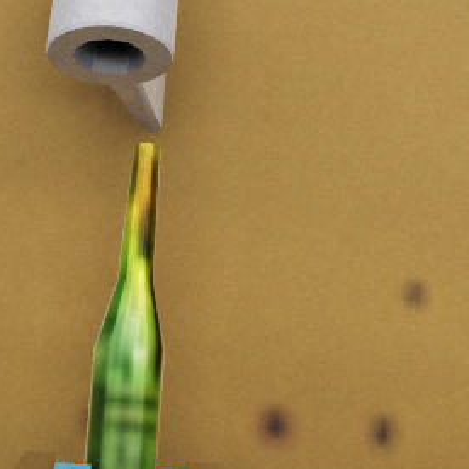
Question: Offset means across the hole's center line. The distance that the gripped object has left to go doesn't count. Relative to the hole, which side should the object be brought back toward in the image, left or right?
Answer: Left
